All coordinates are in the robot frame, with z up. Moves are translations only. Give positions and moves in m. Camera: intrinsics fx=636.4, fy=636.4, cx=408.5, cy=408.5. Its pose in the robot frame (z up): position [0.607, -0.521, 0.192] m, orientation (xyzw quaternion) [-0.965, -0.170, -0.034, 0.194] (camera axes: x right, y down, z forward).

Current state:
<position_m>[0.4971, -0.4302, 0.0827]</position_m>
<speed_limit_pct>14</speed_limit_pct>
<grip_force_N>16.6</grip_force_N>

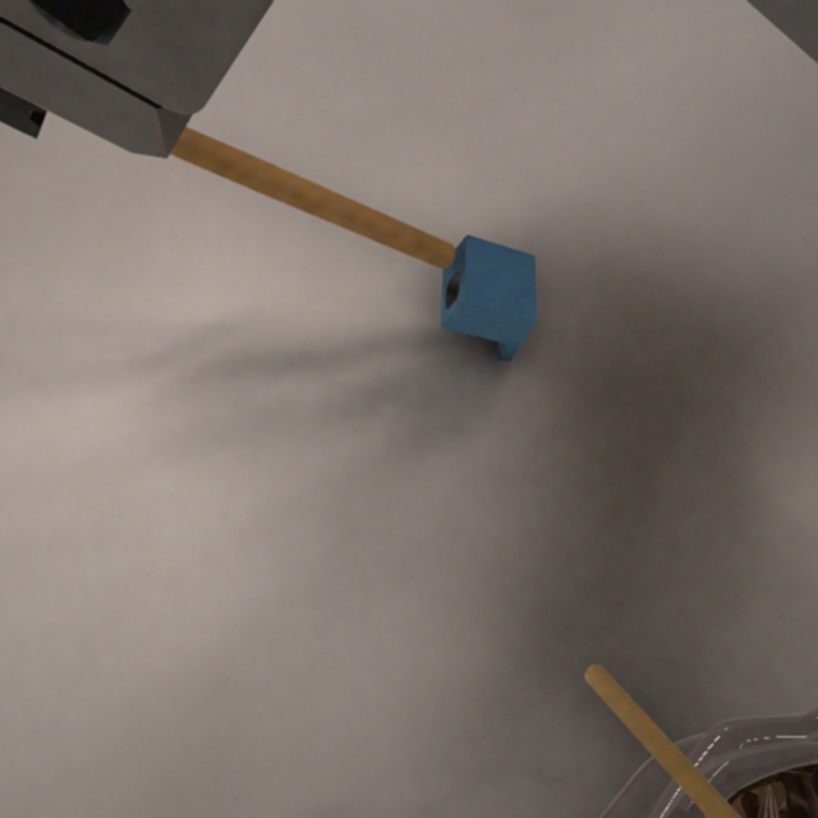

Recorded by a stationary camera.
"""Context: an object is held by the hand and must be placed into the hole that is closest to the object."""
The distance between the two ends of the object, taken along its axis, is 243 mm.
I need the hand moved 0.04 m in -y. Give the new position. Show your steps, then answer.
Now at [0.4971, -0.4302, 0.0827]
Move by [0.0000, -0.0400, 0.0000]
x: 0.4971 + 0.0000 = 0.4971
y: -0.4302 - 0.0400 = -0.4702
z: 0.0827 + 0.0000 = 0.0827
Answer: [0.4971, -0.4702, 0.0827]
